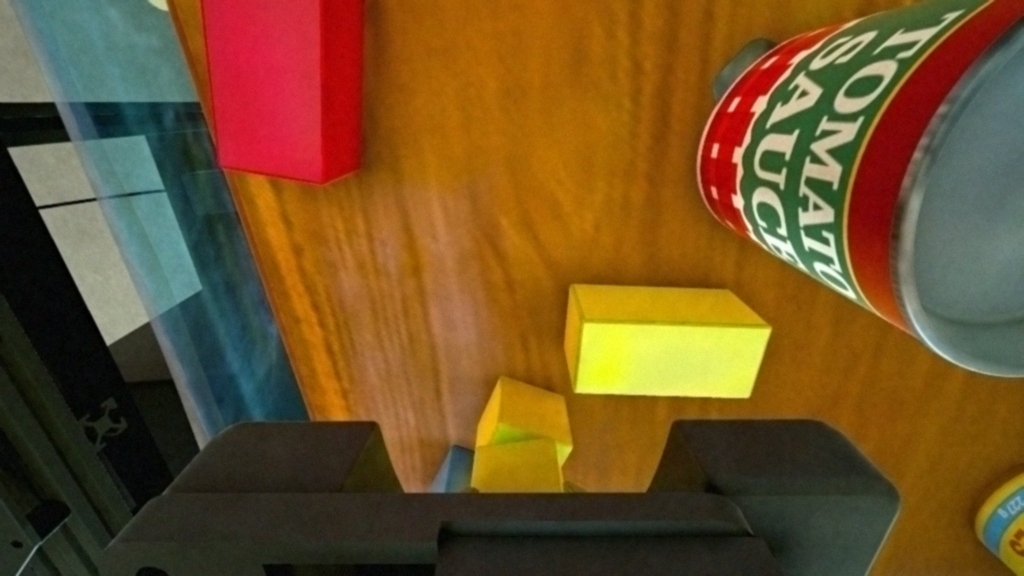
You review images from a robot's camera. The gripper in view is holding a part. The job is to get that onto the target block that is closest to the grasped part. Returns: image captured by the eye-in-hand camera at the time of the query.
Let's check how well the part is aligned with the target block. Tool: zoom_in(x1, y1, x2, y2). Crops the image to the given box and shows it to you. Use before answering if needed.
zoom_in(440, 396, 620, 576)
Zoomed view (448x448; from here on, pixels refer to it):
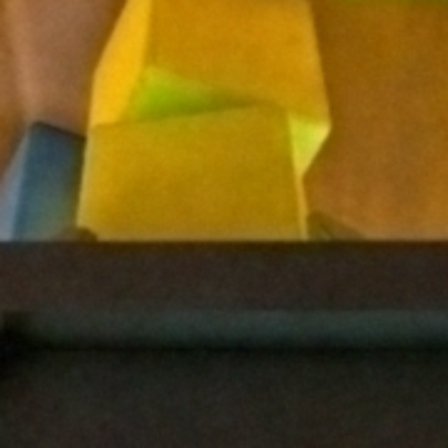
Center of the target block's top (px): (203, 168)
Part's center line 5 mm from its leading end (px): (205, 215)
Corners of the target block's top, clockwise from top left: (144, 66), (336, 125), (256, 260), (76, 209)
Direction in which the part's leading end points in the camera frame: [0.02, -0.42, 0.91]
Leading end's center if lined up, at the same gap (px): (203, 174)
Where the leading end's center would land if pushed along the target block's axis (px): (204, 181)

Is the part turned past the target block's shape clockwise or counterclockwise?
counterclockwise

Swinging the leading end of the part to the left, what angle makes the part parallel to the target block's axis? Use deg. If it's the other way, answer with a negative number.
0.6

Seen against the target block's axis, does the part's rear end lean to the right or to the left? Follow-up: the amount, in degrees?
0.6 degrees left

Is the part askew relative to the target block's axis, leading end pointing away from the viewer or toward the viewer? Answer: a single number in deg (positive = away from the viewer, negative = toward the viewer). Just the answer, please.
-0.8

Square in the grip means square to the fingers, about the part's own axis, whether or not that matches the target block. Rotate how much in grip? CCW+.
-9.0°

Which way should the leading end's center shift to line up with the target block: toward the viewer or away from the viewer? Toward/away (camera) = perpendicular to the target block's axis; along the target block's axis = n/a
Toward
